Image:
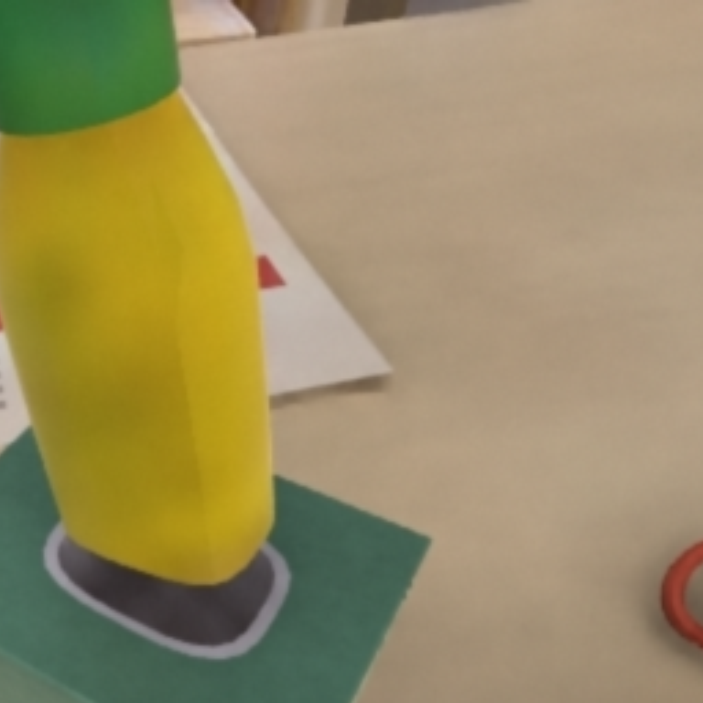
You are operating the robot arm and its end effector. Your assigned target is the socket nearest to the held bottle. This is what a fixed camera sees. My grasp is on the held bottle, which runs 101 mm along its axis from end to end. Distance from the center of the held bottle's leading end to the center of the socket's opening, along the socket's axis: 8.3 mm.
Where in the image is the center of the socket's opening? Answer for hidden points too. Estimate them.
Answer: (164, 562)
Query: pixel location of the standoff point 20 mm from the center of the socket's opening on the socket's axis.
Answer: (170, 467)
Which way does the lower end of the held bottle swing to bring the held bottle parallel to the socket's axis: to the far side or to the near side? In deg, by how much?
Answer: far side, 6°
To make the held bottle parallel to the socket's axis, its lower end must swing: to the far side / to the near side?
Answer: far side
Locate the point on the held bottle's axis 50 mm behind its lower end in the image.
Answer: (99, 161)
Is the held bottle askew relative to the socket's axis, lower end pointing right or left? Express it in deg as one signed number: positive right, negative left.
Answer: 10
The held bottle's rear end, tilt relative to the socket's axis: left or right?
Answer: left
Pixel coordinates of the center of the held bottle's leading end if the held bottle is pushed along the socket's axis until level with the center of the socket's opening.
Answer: (164, 564)
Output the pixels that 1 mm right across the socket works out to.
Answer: 6.7
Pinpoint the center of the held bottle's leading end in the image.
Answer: (167, 528)
